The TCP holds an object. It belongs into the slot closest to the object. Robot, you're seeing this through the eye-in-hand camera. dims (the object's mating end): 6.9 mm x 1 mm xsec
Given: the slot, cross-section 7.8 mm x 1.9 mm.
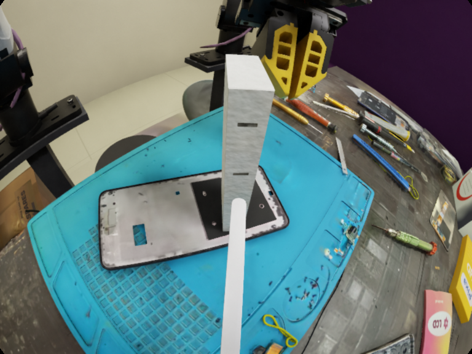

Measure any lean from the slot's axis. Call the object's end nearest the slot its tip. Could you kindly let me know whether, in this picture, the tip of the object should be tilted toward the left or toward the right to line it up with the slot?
The tip should be tilted toward the left.
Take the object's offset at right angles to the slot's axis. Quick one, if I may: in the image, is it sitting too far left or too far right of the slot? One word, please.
left
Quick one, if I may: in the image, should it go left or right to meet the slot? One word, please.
right
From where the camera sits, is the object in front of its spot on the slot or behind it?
behind
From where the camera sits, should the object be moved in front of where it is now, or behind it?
in front
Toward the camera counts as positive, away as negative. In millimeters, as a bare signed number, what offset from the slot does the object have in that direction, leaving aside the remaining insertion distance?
-2
